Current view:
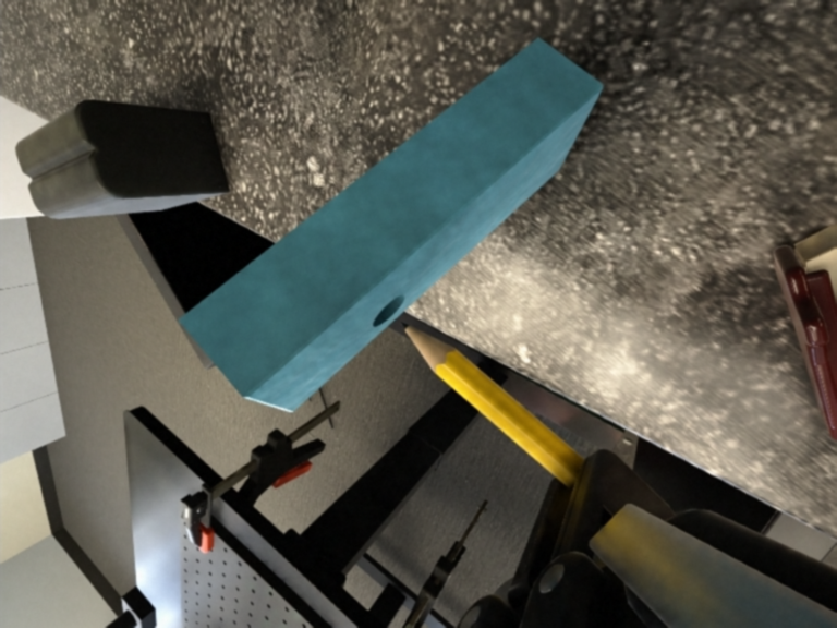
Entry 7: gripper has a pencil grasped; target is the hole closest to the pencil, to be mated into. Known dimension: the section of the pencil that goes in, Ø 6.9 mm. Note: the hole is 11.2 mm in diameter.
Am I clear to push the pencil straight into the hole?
No. Swing the pencil's tail end 4° left and 7° toward the camera, pivoting on its leading end. Shift the pencil 3 mm away from the camera. Then guide it straight in.
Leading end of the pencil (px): [400, 321]
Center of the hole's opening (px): [389, 311]
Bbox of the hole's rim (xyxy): [372, 294, 405, 326]
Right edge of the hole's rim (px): [404, 295]
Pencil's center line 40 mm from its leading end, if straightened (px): [522, 444]
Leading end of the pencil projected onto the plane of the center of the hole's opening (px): [387, 308]
